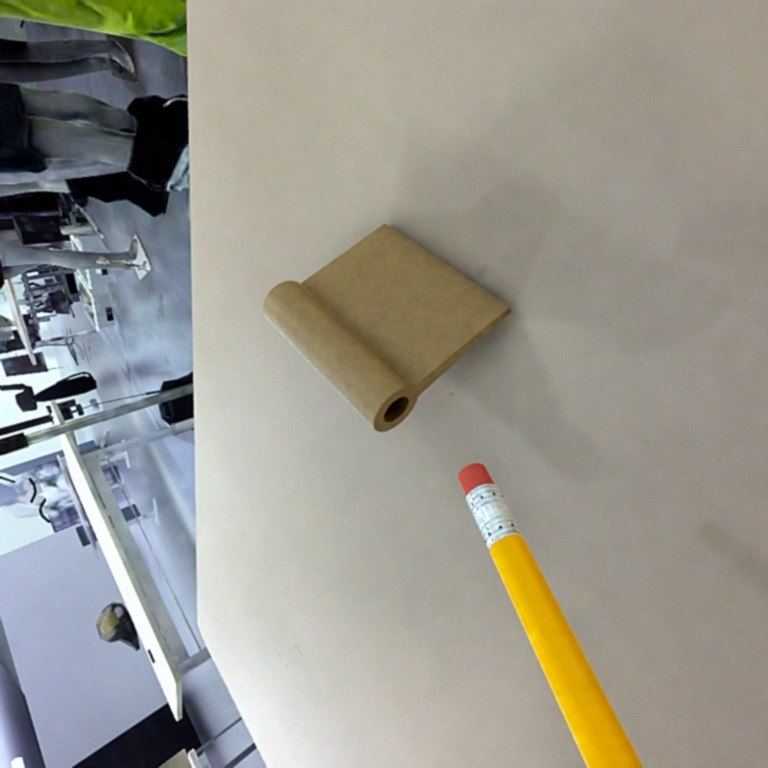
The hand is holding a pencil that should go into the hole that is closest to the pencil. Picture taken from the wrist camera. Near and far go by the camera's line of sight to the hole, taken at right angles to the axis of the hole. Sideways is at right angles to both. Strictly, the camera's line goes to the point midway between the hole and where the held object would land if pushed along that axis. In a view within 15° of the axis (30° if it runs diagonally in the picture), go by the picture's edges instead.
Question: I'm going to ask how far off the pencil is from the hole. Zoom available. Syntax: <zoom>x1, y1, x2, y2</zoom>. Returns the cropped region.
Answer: <zoom>280, 300, 640, 660</zoom>
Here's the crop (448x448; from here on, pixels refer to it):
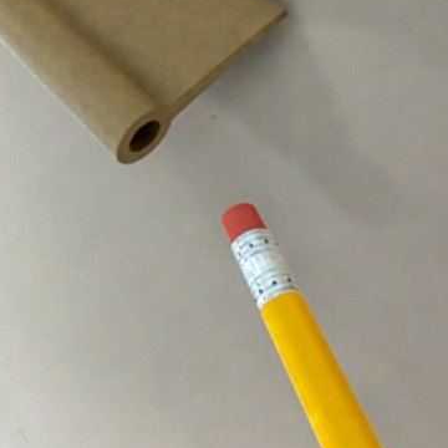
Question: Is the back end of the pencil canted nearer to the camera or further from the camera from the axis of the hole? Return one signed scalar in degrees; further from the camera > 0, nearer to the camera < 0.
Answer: -18
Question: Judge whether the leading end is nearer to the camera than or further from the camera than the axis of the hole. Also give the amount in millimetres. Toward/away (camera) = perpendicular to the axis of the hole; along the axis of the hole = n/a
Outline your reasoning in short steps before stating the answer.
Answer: Leading end at (237, 213), hole at (144, 136)
Gap along the axis ≈ 28.7 mm
Pushed straight in, it lands at (136, 117)
Its miss has a component of 19.7 px nearer to the camera
Scale that way ≈ 2.22 px/mm
Offset = 19.7 / 2.22 = 8.9 mm
Answer: Nearer, 8.9 mm
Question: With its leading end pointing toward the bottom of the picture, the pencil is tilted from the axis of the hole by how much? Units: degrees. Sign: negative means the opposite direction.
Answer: -18
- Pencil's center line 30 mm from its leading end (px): (316, 376)
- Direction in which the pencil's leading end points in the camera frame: [-0.25, -0.65, 0.72]
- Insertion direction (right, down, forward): [-0.63, -0.59, 0.50]
